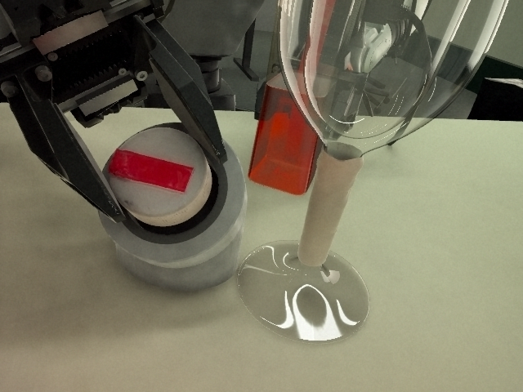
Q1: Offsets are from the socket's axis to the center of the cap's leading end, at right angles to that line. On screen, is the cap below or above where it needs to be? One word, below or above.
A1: above
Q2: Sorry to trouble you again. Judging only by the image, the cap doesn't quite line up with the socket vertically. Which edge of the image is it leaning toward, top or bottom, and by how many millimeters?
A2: Top, 1 mm
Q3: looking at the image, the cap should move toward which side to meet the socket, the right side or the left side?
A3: the right side
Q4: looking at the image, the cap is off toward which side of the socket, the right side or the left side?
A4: the left side
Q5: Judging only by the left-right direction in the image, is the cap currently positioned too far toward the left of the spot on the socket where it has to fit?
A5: Yes
